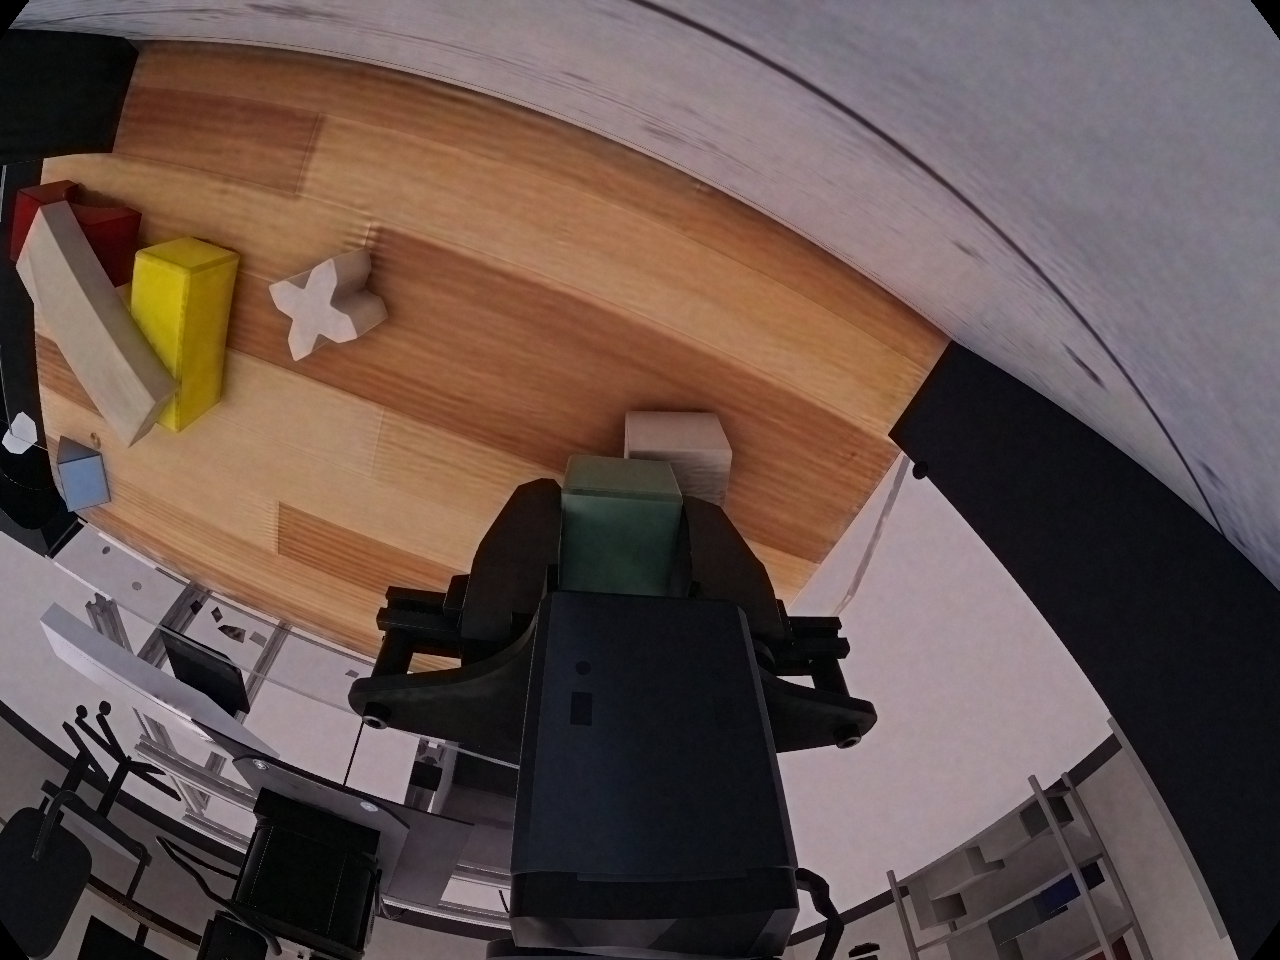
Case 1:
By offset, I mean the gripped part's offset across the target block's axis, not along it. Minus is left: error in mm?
-19 mm
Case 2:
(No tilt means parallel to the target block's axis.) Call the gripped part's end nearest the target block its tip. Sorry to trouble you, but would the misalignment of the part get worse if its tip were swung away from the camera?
Yes
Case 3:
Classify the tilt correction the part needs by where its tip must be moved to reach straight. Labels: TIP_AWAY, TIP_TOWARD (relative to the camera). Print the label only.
TIP_TOWARD
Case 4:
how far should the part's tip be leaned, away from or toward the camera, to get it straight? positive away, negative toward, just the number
-11°
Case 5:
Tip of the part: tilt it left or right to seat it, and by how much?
Right by 2°
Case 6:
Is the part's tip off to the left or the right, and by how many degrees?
The left, 2°
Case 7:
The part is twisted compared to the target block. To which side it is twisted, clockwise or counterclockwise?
Clockwise
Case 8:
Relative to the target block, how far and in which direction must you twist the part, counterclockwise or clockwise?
Twist it 4° counterclockwise.
